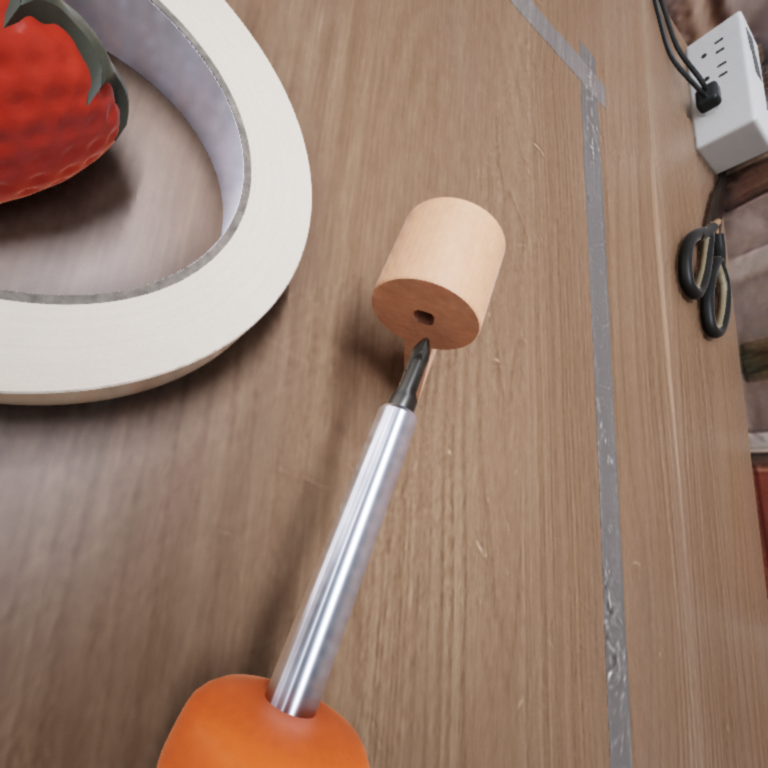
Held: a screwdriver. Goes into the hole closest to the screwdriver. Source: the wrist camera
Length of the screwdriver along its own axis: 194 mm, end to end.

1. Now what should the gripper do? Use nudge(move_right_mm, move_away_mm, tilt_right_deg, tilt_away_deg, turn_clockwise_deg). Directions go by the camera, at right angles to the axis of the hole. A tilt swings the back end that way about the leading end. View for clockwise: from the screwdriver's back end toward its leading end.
nudge(-2.4, 3.1, 0, 2, 0)

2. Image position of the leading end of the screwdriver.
(426, 339)

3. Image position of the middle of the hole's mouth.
(423, 317)

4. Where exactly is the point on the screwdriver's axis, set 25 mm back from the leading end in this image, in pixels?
(389, 437)

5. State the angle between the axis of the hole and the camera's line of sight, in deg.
56.7

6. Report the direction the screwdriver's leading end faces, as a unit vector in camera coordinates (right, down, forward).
[0.35, -0.84, 0.41]

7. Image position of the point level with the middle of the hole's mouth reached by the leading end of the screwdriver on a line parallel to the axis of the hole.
(435, 314)

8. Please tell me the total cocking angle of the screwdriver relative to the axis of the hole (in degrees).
2.1
